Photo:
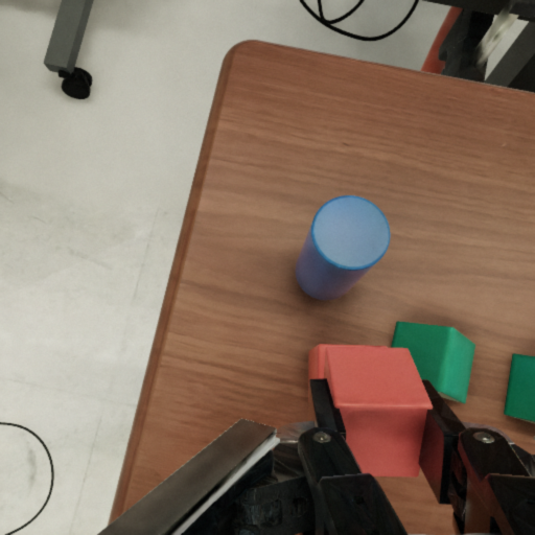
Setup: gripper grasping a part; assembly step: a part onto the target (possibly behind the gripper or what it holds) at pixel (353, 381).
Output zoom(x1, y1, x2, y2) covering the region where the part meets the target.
zoom(260, 300, 440, 480)
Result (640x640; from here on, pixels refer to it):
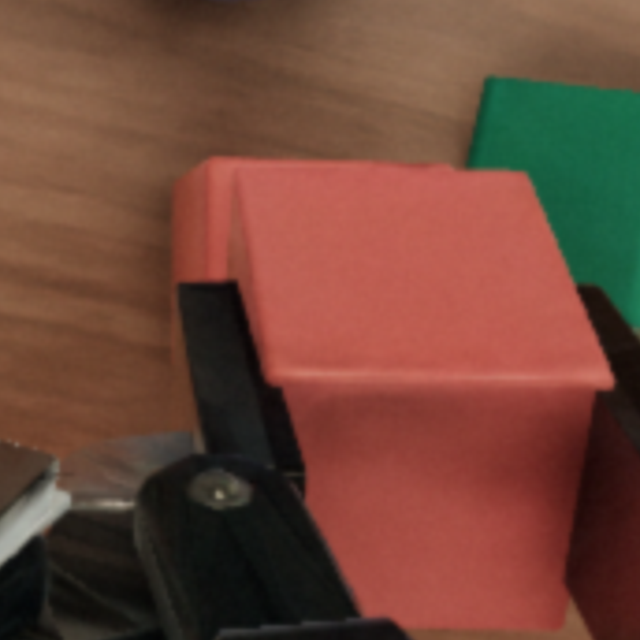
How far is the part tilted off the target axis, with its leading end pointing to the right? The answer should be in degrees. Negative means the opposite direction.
3
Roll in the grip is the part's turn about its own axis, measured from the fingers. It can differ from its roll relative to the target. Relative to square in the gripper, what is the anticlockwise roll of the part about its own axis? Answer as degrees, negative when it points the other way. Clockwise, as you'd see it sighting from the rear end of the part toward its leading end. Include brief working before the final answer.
Across its leading end, its midline runs from (223, 283) to (508, 288)
Square in the fingers, that would run from (223, 285) to (508, 286)
So it's rolled about 1° clockwise
Final answer: -1
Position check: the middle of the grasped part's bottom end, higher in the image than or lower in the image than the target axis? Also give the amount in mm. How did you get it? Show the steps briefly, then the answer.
Leading end at (365, 286), target at (333, 289)
Gap along the axis ≈ 23.2 mm
Pushed straight on, it lands at (317, 291)
Its miss has a component of 2.3 px toward the bottom of the picture
Scale that way ≈ 9.0 px/mm
Offset = 2.3 / 9.0 = 0.3 mm
Final answer: 0.3 mm lower
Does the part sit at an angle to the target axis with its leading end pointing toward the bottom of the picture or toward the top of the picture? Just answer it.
Up
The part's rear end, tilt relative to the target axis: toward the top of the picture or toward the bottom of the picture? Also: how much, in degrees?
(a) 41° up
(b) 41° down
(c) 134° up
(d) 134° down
b
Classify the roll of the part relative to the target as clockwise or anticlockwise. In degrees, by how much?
1° anticlockwise
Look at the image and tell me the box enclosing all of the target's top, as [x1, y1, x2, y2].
[204, 155, 466, 428]
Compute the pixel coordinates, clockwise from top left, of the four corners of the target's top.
(204, 155), (455, 161), (466, 428), (206, 423)
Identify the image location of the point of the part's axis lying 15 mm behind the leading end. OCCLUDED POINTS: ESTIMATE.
(391, 390)
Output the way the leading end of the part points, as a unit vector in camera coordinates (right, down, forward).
[0.02, -0.43, 0.90]
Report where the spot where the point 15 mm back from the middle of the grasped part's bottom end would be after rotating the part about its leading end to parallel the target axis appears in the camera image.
(404, 281)
